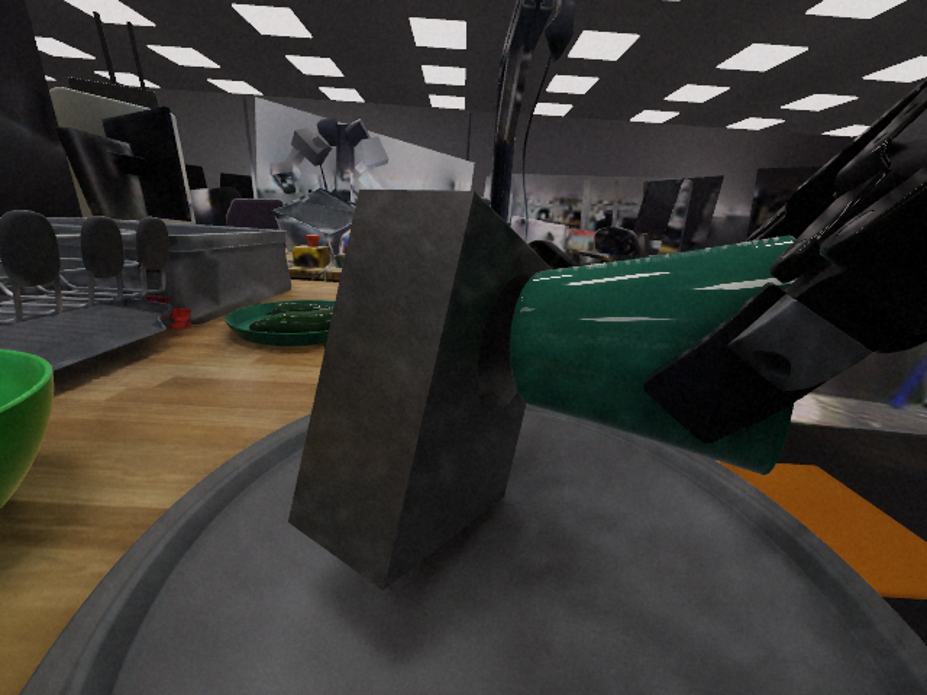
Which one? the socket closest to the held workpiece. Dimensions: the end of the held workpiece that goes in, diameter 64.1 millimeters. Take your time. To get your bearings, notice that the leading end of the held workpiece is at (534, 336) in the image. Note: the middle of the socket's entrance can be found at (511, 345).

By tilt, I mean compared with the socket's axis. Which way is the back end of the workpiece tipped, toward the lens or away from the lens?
Toward the lens
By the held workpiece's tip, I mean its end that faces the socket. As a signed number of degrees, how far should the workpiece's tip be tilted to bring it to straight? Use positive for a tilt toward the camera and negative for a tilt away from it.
+4°
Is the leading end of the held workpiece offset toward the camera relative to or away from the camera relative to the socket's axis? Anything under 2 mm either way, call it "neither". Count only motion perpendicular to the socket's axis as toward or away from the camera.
Toward
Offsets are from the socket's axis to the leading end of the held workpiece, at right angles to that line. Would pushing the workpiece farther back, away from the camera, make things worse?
No
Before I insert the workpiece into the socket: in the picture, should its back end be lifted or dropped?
Dropped
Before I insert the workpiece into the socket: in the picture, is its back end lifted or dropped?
Lifted
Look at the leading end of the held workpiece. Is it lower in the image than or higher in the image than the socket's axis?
Higher
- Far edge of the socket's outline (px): (533, 349)
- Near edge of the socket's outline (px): (481, 340)
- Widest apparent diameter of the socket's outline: 141 px
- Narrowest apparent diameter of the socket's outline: 52 px
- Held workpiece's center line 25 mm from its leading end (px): (592, 342)
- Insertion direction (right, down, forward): [-0.85, -0.22, 0.48]
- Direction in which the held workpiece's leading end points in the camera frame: [-0.84, -0.10, 0.54]
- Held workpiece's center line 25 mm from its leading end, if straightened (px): (591, 349)
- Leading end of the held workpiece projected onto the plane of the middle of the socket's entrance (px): (511, 331)
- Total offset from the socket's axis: 7.4 mm
